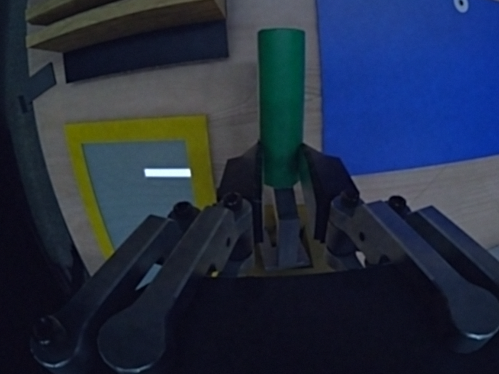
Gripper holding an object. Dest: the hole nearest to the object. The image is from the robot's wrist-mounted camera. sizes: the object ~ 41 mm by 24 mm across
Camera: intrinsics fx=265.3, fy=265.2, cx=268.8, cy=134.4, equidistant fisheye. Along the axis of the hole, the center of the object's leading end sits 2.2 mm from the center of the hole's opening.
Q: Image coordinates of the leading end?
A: [279, 244]
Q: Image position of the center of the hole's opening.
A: [287, 244]
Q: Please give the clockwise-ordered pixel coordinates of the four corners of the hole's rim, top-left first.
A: [266, 225], [304, 224], [313, 268], [266, 269]
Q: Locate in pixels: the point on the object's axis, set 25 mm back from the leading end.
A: [279, 209]
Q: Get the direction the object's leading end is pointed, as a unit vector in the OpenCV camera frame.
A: [0.00, 0.95, 0.31]
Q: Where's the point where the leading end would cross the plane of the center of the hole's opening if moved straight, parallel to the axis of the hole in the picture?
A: [279, 247]
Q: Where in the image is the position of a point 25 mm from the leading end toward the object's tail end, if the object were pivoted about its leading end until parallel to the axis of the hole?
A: [280, 208]
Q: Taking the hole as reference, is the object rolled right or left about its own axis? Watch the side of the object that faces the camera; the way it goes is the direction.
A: Right
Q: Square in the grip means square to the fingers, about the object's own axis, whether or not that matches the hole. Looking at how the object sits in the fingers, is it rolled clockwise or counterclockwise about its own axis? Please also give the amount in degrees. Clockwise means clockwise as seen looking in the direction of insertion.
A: 10 degrees counterclockwise
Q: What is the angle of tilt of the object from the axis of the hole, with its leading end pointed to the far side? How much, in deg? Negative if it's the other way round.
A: 2
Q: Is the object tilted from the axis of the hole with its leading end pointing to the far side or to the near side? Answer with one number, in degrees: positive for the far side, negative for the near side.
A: 2
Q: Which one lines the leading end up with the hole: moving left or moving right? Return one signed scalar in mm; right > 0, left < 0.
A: 5
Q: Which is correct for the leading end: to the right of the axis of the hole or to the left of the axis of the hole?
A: Left
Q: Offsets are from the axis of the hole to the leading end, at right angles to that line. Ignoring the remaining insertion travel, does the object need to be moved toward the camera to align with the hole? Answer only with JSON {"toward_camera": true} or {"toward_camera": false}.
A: {"toward_camera": false}
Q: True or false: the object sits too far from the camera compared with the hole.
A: False
